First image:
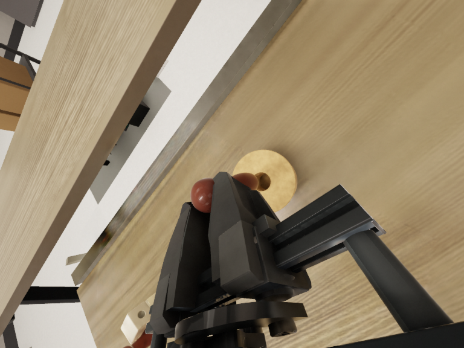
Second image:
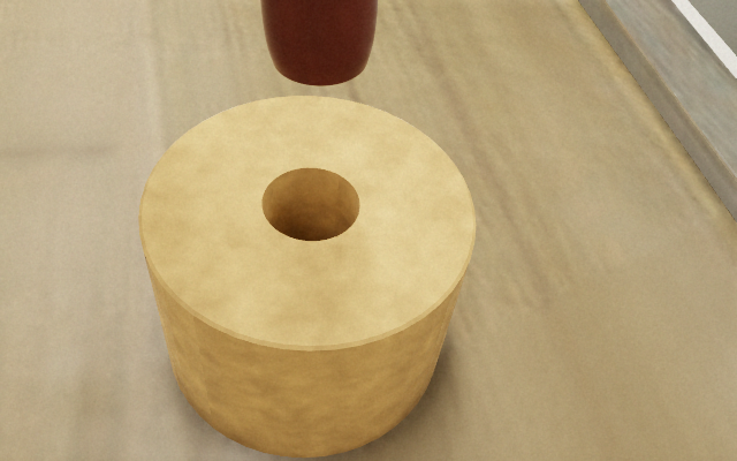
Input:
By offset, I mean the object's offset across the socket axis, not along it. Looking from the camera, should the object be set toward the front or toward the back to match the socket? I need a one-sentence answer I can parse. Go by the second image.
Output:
It should be set toward the front.
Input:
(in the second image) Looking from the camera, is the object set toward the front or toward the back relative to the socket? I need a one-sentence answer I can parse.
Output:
It is set toward the back.
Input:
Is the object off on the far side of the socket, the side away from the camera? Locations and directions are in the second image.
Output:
Yes
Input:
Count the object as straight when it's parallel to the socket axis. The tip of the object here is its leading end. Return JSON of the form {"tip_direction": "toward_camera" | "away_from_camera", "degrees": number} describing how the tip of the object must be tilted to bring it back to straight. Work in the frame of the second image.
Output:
{"tip_direction": "away_from_camera", "degrees": 5}
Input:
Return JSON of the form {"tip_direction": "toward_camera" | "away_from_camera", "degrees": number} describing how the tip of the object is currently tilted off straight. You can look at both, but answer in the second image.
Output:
{"tip_direction": "toward_camera", "degrees": 5}
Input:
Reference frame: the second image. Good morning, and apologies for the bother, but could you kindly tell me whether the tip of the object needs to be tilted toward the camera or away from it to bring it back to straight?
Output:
Away
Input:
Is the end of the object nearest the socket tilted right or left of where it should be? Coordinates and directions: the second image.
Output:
right
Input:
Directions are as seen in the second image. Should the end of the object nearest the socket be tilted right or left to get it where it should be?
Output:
left
